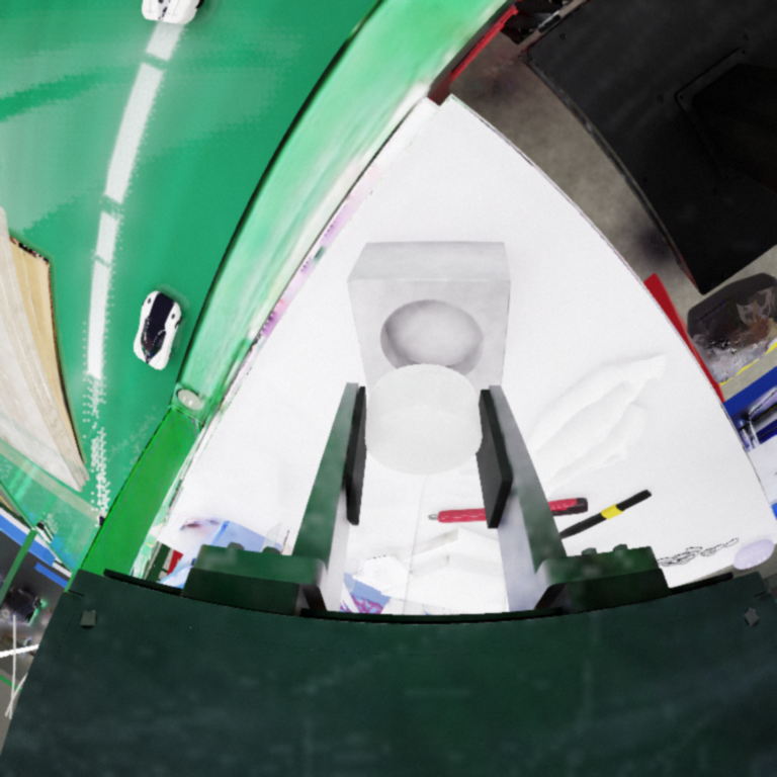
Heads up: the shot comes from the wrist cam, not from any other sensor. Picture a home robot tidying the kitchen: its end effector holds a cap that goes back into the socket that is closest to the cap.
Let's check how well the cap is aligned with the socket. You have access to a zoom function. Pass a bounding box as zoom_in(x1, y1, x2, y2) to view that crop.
zoom_in(320, 250, 570, 500)
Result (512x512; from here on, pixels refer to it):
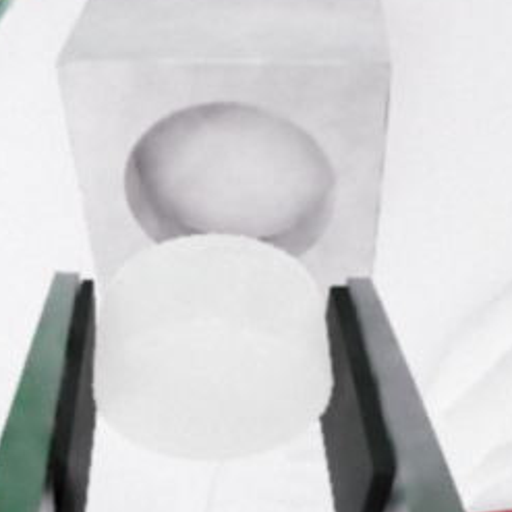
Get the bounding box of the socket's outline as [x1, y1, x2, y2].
[124, 101, 337, 272]
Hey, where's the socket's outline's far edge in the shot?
(218,270)
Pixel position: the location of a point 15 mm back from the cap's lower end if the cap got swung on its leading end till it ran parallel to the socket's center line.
(200,381)
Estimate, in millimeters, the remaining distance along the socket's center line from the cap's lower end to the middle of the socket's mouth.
31.1 mm
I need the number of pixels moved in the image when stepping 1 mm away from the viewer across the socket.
4.0
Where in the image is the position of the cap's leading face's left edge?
(99,308)
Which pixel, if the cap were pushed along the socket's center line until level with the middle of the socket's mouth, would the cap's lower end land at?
(227,202)
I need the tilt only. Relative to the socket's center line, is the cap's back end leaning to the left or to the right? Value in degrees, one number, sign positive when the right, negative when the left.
7.9
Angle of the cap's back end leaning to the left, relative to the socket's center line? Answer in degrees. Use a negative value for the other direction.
-7.9
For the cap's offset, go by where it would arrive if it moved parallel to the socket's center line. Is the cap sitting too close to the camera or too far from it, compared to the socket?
Too far
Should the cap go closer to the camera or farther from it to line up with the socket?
Closer
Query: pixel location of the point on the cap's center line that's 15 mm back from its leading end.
(212,383)
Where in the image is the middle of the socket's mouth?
(229,193)
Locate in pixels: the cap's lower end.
(210,314)
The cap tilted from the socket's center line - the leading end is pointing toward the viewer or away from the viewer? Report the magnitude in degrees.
toward, 1.2°
